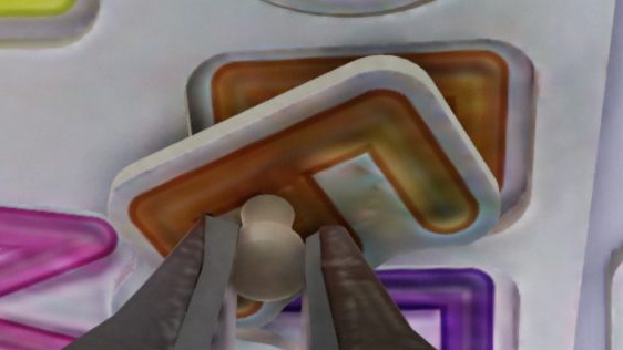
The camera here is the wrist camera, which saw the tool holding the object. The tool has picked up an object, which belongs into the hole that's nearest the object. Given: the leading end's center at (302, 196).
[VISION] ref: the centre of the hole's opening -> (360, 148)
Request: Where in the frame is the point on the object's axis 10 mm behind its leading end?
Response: (302, 252)
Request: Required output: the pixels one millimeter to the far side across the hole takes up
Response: 6.2
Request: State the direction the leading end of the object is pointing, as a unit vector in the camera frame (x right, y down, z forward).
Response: [0.05, -0.62, 0.79]
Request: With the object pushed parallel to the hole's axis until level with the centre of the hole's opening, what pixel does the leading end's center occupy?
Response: (303, 148)
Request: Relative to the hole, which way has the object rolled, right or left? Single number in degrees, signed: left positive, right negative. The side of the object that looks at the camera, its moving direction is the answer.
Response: +27
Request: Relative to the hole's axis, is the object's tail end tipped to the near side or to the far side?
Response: far side
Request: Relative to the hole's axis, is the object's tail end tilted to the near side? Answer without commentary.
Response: no
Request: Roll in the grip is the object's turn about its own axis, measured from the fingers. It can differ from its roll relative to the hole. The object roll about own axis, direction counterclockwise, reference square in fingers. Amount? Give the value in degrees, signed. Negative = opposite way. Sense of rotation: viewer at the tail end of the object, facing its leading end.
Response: +34
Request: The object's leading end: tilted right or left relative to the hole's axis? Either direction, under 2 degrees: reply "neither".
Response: neither
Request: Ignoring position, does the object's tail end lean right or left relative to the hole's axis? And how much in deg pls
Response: left, 1 degree
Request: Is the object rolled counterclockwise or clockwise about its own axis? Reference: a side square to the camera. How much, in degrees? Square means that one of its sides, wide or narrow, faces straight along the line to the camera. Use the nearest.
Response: counterclockwise, 31 degrees
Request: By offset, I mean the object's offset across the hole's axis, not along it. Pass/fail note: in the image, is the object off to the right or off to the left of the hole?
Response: Off to the left
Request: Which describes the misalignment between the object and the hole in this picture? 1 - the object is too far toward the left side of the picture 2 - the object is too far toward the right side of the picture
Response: 1
